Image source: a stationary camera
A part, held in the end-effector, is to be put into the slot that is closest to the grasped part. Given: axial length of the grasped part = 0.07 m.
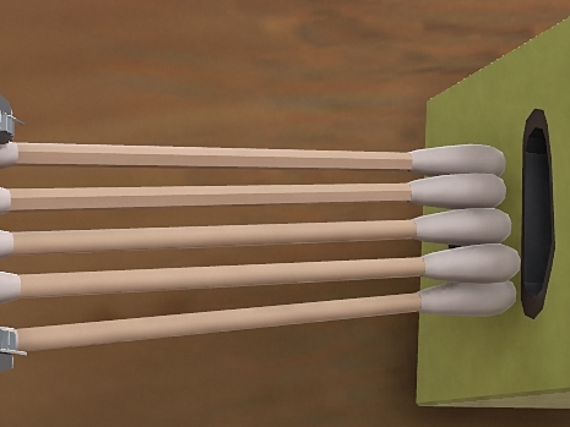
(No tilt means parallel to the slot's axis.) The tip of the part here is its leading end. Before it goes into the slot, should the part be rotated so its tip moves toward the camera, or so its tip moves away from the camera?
It should be rotated so its tip moves toward the camera.

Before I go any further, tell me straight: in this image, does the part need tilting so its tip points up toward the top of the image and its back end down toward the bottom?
No

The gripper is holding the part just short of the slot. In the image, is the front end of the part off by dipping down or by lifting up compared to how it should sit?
up

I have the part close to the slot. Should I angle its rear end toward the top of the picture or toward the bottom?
Top

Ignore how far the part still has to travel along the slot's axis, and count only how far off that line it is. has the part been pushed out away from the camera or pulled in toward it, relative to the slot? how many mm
pushed out away from the camera, 0.8 mm

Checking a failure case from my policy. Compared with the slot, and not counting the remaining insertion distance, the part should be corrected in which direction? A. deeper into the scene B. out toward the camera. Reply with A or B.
B

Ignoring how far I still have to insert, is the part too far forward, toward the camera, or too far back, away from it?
It's too far back.

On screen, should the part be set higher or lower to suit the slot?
higher
